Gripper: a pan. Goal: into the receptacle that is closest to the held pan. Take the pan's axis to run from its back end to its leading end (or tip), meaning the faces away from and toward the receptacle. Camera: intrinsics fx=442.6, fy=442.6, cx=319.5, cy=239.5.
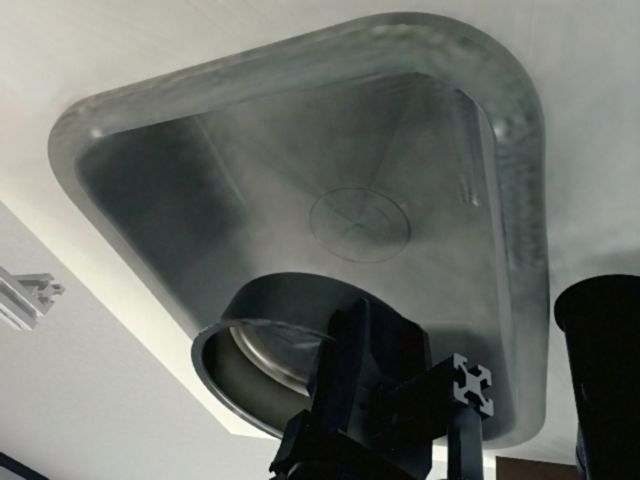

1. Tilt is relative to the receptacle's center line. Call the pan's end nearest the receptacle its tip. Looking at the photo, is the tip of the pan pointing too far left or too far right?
It's pointing too far right.
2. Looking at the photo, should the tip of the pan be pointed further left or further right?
It should be pointed further left.
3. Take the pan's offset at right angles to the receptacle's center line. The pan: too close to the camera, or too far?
Too close
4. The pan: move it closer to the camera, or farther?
Farther
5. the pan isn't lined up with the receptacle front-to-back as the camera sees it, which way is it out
forward, toward the camera
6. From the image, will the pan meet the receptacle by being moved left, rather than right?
Yes
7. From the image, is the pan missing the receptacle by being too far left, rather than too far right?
No
